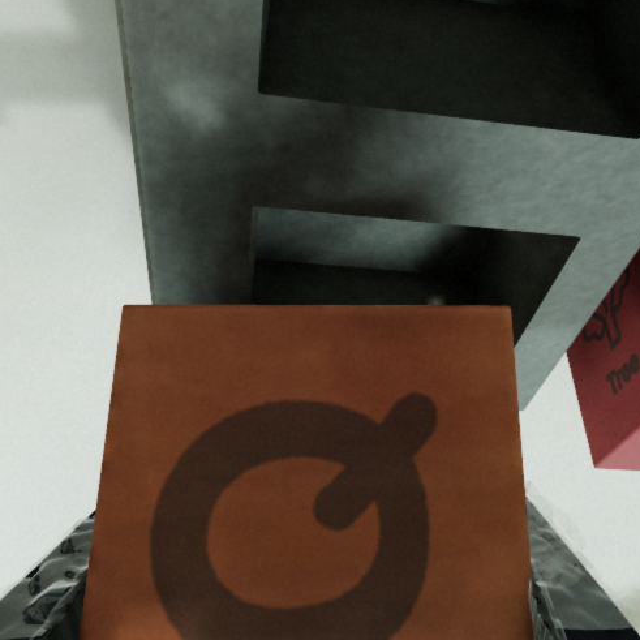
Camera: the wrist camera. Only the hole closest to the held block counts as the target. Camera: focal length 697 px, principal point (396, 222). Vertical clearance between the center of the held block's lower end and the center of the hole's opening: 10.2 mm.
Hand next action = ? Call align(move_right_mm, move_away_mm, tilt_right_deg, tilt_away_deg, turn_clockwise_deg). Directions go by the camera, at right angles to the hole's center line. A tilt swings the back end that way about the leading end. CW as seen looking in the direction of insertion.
align(11.2, 7.5, 1, -19, 9)
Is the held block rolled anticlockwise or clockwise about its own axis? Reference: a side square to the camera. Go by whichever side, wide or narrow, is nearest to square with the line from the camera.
Anticlockwise
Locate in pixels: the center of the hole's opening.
(392, 314)
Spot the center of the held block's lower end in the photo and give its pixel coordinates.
(327, 342)
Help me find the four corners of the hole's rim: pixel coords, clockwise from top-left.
(251, 206), (581, 236), (489, 388), (242, 375)
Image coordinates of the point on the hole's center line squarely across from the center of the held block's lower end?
(395, 364)
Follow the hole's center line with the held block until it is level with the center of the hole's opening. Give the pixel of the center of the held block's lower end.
(328, 291)
